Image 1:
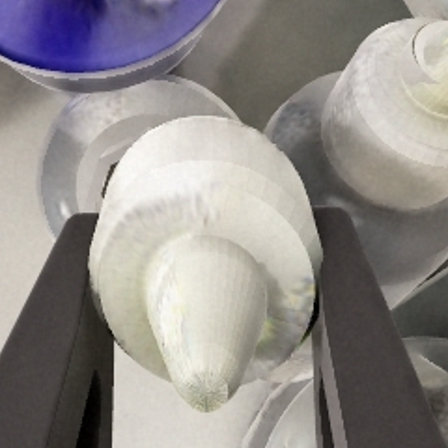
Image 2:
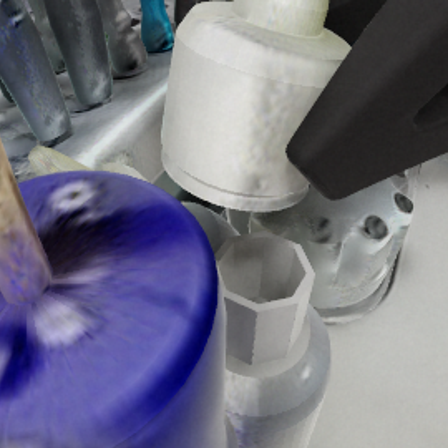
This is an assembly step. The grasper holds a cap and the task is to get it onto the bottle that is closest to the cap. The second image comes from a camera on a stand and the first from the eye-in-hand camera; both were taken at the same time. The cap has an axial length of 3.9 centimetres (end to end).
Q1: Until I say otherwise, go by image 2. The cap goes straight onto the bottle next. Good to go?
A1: No. Swing the cap's rear end 12° left and 4° toward the camera, pivoting on its leading end. Shift the cap 5 mm right and 4 mm toward the camera. Then guide it straight on.
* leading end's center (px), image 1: (206, 213)
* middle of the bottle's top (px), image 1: (153, 205)
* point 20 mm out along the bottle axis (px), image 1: (153, 227)
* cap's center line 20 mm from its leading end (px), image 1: (202, 284)
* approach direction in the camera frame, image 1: [-0.07, 0.00, 1.00]
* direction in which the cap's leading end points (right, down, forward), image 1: [0.00, -0.20, 0.98]
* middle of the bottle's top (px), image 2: (262, 268)
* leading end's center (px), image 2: (237, 162)
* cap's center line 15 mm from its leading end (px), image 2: (264, 71)
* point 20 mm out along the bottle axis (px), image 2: (271, 176)
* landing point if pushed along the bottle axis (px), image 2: (235, 250)
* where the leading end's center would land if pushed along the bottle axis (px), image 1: (199, 194)
